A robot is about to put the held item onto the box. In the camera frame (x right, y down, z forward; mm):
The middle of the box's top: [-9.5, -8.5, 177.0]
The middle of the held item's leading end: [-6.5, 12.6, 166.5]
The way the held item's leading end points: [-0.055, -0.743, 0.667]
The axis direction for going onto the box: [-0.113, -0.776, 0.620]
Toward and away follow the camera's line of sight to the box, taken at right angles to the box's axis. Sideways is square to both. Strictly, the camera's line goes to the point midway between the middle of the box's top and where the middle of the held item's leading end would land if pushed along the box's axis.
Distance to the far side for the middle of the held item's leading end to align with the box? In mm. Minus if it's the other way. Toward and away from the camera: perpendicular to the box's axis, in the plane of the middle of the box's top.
-5

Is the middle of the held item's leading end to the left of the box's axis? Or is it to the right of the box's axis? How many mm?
0 mm

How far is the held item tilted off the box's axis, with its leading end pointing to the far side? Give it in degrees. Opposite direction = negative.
+3

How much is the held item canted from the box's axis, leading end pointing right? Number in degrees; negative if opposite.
+3
